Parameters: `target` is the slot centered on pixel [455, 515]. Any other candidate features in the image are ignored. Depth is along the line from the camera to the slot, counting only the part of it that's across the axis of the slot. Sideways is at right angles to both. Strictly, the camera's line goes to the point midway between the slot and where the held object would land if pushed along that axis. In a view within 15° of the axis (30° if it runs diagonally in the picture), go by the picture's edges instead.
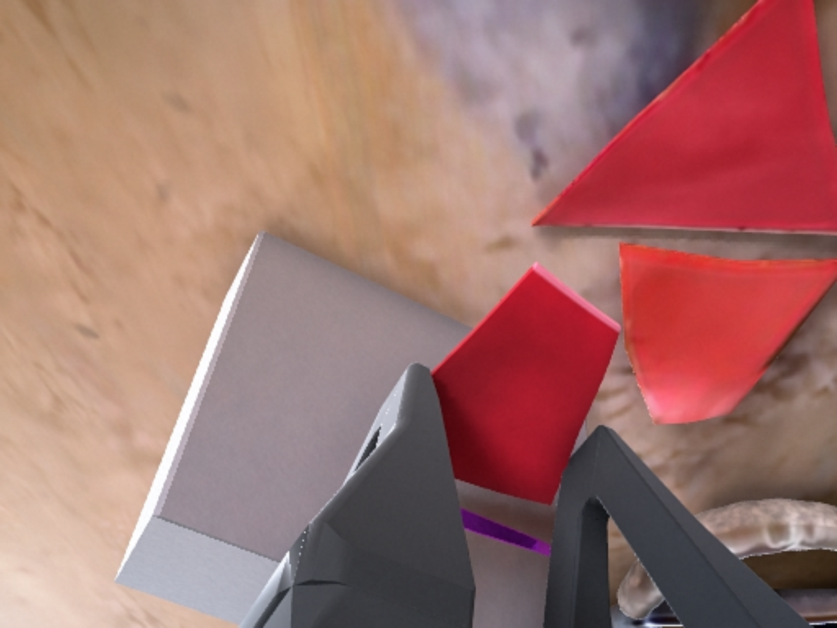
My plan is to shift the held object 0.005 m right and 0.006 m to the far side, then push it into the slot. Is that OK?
Not yet. Tilt the held object's back end 8° right and 3° to the near side, pivoting on its leading end. Then make that move, and slide it straight in.
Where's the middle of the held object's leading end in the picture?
(458, 478)
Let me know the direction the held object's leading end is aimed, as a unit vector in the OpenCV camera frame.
[-0.39, 0.75, 0.53]
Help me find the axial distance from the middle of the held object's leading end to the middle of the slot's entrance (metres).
0.015
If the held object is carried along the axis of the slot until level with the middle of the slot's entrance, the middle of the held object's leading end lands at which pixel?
(424, 514)
